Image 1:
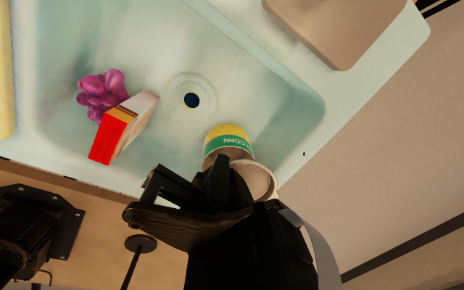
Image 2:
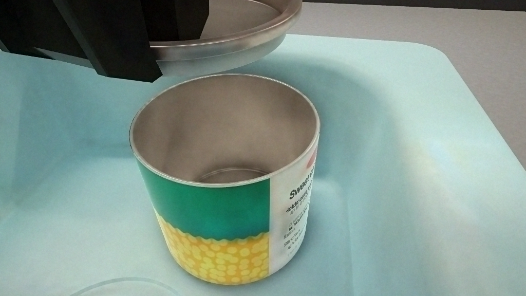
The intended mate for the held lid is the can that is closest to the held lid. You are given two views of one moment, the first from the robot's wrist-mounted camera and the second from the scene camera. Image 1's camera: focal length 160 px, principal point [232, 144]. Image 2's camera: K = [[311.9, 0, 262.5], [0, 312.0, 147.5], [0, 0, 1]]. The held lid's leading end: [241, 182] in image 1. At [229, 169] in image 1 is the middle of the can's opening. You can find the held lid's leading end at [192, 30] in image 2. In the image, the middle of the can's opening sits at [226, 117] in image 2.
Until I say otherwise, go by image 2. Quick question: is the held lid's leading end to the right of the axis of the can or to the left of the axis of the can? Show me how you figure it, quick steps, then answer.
Leading end at [192, 30], can at [226, 117]
Gap along the axis ≈ 25.0 mm
Pushed straight in, it lands at [203, 104]
Its miss has a component of 20.9 px to the left
Scale that way ≈ 3.05 px/mm
Offset = 20.9 / 3.05 = 6.9 mm
=> Left
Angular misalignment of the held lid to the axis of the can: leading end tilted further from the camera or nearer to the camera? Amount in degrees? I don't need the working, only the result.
Further, 1°
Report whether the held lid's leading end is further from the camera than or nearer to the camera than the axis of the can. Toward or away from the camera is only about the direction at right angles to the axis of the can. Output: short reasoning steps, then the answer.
Image 2: leading end at [192, 30], can at [226, 117]
Image 1: leading end at [241, 182], can at [229, 169]
Let g be the gap along the axis, d the offset away from image 2's camera, and s the offset to the right in image 2
s ≈ -6.9 mm
In image 2 it looks 25.4 mm out along the axis: 0.82 g + 0.57 d + 0.02 s = 25.4
In image 1 it looks 10.4 mm across the axis (right is positive): 0.97 d - 0.26 s = 10.4
Solving: g = 25.0 mm, d = 8.9 mm
=> Further
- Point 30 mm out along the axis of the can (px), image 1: [230, 191]
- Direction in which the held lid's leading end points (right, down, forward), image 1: [-0.06, -0.52, 0.85]
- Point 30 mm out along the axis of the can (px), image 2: [217, 22]
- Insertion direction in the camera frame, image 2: [0.00, 0.76, 0.65]
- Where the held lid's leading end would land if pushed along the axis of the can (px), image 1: [238, 165]
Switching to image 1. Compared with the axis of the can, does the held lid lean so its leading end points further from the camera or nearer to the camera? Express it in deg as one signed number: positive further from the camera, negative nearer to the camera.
1
